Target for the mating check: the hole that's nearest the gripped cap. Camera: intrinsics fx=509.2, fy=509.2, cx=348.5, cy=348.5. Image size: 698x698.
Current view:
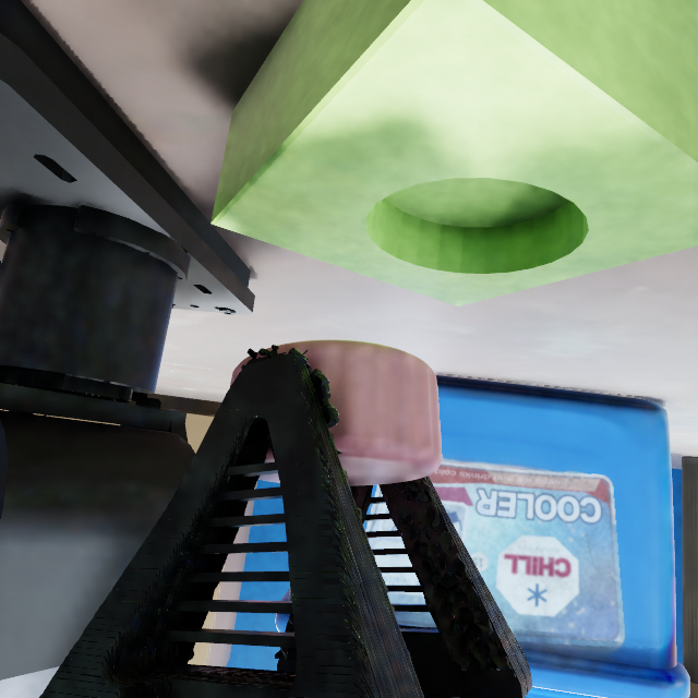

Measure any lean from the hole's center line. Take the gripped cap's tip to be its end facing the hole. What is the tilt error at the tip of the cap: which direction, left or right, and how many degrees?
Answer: Left, 7°
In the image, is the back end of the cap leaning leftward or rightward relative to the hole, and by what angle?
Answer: Rightward, 7°
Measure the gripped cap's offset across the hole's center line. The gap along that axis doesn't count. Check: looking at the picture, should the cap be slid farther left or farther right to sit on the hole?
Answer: Farther right
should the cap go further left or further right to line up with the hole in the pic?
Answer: further right
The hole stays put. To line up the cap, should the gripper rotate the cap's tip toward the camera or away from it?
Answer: Rotate the tip 10° toward the camera.
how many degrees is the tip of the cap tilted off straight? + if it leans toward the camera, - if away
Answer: -10°
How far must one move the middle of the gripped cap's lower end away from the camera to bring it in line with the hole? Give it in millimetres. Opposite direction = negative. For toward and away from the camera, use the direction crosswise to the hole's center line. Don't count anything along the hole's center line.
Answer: -9.5
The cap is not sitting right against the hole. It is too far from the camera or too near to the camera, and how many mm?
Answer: Too far from the camera, by 9.5 mm.
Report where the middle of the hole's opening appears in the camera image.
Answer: (471, 235)
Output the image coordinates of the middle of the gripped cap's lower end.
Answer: (334, 375)
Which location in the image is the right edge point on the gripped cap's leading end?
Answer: (433, 374)
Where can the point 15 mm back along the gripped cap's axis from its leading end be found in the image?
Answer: (333, 430)
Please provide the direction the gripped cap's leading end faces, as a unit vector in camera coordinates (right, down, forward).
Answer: [0.01, -0.93, 0.38]
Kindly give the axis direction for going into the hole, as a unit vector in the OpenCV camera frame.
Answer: [0.13, -0.97, 0.20]
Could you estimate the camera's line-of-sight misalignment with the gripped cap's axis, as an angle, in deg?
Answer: 71°
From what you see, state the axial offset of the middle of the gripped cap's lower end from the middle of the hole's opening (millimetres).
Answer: 39.1 mm
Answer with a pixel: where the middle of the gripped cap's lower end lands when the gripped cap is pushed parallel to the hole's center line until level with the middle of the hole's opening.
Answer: (353, 239)
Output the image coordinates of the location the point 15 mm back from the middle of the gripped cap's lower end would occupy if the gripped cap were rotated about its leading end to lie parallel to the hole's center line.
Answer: (327, 431)
